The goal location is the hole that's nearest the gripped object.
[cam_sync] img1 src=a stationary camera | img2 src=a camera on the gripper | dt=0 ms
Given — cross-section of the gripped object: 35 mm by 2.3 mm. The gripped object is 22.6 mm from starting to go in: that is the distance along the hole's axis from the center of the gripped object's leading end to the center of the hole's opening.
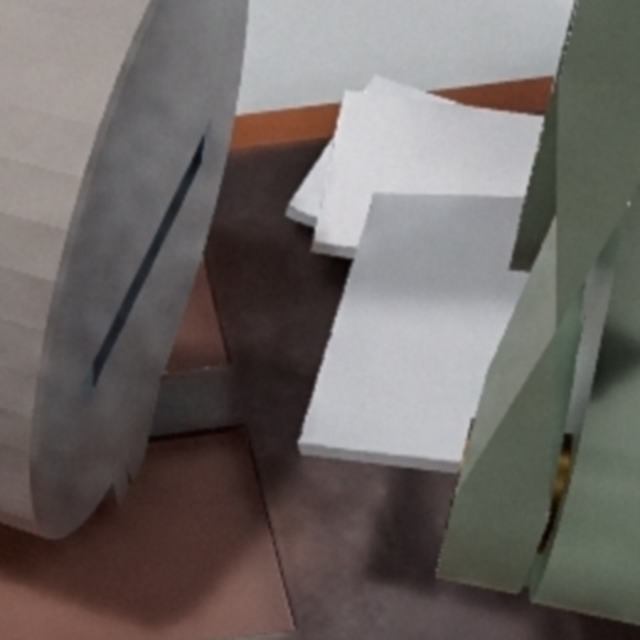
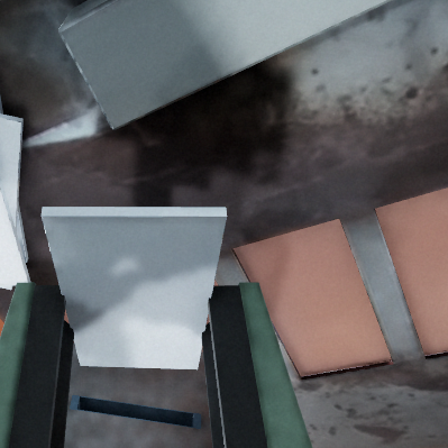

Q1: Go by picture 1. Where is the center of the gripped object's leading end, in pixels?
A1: (338, 318)

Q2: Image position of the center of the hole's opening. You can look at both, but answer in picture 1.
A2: (151, 256)

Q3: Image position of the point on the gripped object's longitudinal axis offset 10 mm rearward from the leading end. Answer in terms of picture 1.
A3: (429, 324)

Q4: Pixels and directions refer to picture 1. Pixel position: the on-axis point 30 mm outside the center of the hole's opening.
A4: (406, 326)

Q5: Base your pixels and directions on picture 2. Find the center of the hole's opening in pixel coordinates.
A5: (135, 411)

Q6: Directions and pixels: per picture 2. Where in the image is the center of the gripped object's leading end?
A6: (138, 364)

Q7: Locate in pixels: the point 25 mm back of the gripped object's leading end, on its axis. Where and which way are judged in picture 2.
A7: (137, 327)

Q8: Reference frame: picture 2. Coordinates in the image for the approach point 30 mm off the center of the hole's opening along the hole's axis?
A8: (139, 353)

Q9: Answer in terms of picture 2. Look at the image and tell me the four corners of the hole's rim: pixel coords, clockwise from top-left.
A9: (79, 396), (193, 413), (193, 427), (76, 409)

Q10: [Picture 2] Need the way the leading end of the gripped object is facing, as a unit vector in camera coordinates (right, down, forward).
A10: [0.07, 0.62, 0.78]

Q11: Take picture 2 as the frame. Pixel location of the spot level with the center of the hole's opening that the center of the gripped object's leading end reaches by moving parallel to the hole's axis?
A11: (135, 406)

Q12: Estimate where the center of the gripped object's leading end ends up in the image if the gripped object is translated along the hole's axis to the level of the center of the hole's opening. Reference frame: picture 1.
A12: (150, 265)

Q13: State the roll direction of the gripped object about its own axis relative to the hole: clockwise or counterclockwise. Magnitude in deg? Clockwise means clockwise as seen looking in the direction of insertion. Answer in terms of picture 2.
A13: 6° counterclockwise

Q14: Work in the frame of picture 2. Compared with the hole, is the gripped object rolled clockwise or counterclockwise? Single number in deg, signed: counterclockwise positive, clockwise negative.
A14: 6

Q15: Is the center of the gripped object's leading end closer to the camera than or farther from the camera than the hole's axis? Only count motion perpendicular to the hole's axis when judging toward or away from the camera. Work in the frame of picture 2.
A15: farther

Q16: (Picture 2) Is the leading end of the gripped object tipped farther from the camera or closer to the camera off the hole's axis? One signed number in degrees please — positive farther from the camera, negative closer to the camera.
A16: 15

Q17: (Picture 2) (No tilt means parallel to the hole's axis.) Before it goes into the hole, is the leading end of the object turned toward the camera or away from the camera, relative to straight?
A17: away

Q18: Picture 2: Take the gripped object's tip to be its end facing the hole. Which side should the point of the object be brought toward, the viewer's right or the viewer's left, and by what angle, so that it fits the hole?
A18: The viewer's left, 2°

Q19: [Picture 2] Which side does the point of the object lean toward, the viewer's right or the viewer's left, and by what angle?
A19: The viewer's right, 2°

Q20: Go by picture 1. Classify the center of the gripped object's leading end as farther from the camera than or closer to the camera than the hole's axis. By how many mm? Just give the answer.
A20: 1 mm farther

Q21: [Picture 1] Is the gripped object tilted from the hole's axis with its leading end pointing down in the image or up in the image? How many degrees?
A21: 11° down
